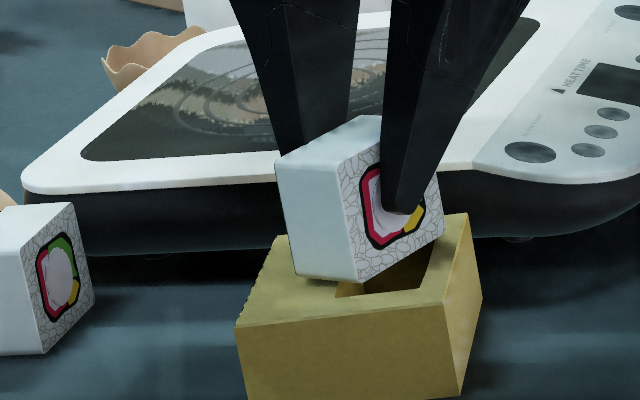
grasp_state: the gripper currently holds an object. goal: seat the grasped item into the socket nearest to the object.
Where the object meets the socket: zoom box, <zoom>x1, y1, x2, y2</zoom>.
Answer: <zoom>280, 110, 510, 340</zoom>
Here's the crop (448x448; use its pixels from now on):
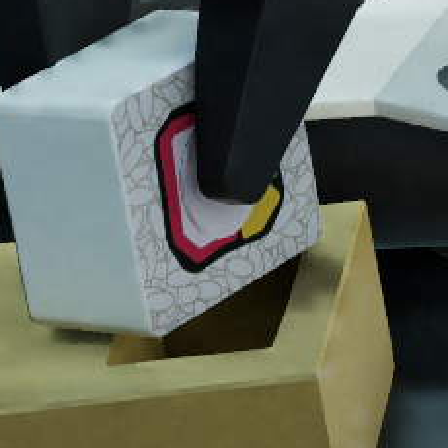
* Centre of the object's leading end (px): (180, 283)
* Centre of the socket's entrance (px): (207, 301)
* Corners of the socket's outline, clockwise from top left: (143, 259), (307, 239), (275, 347), (102, 367)
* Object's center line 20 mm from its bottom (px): (151, 136)
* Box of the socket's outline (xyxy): [102, 239, 307, 367]
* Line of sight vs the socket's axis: 70 degrees
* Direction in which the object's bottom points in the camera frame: [0.18, 0.94, 0.30]
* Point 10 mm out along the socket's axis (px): (193, 228)
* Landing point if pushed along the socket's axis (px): (182, 293)
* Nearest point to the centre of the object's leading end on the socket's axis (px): (205, 291)
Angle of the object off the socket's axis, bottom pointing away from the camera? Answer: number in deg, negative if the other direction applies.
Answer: -1
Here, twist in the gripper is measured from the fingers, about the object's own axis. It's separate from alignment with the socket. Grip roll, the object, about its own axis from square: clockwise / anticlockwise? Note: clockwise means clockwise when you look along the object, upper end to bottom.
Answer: Clockwise
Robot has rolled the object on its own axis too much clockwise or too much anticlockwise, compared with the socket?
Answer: clockwise
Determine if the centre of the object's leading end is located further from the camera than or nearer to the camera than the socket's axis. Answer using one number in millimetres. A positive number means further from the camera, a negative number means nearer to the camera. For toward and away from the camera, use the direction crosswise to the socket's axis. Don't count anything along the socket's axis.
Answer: +4.6
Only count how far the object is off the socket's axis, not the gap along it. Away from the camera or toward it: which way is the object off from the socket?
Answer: away
